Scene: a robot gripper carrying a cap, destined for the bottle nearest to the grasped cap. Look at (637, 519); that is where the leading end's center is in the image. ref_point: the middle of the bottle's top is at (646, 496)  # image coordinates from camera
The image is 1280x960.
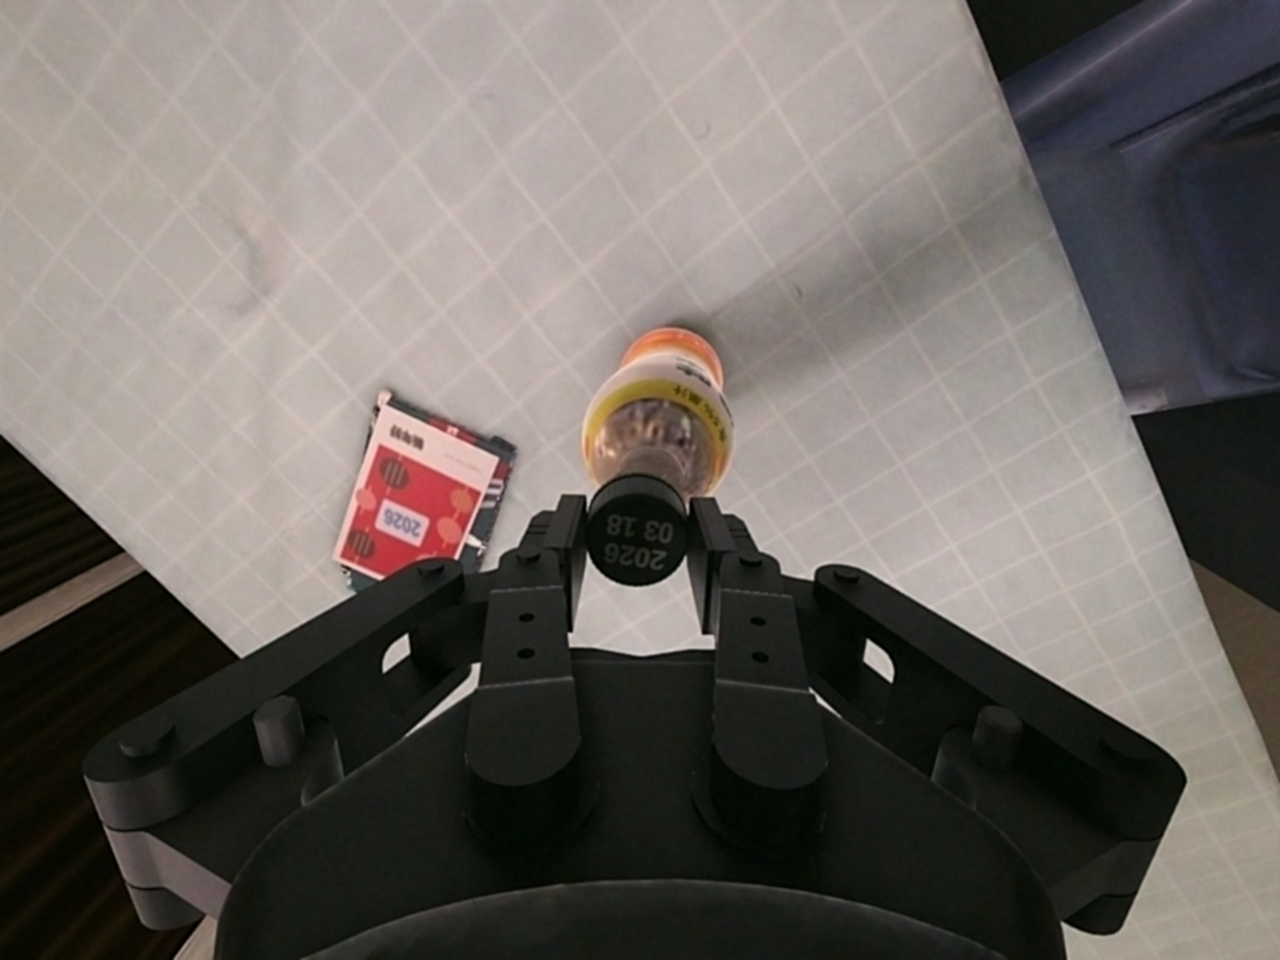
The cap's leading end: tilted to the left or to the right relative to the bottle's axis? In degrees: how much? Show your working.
Leading end at (637, 519)
10 mm back along its center line: (637, 532)
If it were straight, that would be at (634, 534)
The difference has a component of 3.0 px to the right
At about 3.49 px/mm, that's 3.0 / 3.49 = 0.9 mm
Its tail end leans asin(0.9 / 10) = 5° that way, so its leading end points to the left
Answer: 5 degrees left
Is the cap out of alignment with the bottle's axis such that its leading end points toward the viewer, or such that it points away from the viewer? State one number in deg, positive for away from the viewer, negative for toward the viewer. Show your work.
If it were straight, the cap would be seen about 27° from end-on
It's seen about 23° from end-on
Its tail end leans 27 - 23 = 4° toward the viewer, so its leading end points away from the viewer
Answer: 4
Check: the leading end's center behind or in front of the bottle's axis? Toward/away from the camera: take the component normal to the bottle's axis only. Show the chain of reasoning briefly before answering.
Leading end at (637, 519), bottle at (646, 496)
Gap along the axis ≈ 21.9 mm
Pushed straight on, it lands at (643, 490)
Its miss has a component of 5.0 px toward the viewer
Scale that way ≈ 2.69 px/mm
Offset = 5.0 / 2.69 = 1.9 mm
Answer: in front
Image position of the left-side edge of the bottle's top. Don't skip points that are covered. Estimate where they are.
(610, 489)
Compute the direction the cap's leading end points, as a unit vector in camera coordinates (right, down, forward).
[-0.01, -0.33, 0.94]
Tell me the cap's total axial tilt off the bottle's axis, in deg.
6
